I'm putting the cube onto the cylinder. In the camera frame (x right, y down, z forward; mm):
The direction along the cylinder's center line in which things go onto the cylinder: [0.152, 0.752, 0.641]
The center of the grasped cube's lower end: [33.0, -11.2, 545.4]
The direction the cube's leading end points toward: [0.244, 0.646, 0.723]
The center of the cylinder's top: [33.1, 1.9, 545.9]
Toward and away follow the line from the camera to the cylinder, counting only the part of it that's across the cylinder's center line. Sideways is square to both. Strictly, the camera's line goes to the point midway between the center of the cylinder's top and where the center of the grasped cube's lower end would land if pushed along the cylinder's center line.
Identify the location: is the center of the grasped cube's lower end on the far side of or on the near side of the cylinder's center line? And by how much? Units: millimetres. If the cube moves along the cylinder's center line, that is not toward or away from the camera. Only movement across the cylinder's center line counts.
far side, 8 mm
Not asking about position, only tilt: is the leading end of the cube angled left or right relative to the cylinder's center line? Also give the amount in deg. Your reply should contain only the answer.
right, 6 degrees
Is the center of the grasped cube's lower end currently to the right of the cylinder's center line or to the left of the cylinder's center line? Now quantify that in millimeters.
right, 2 mm
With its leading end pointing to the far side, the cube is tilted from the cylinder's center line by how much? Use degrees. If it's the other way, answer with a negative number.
7
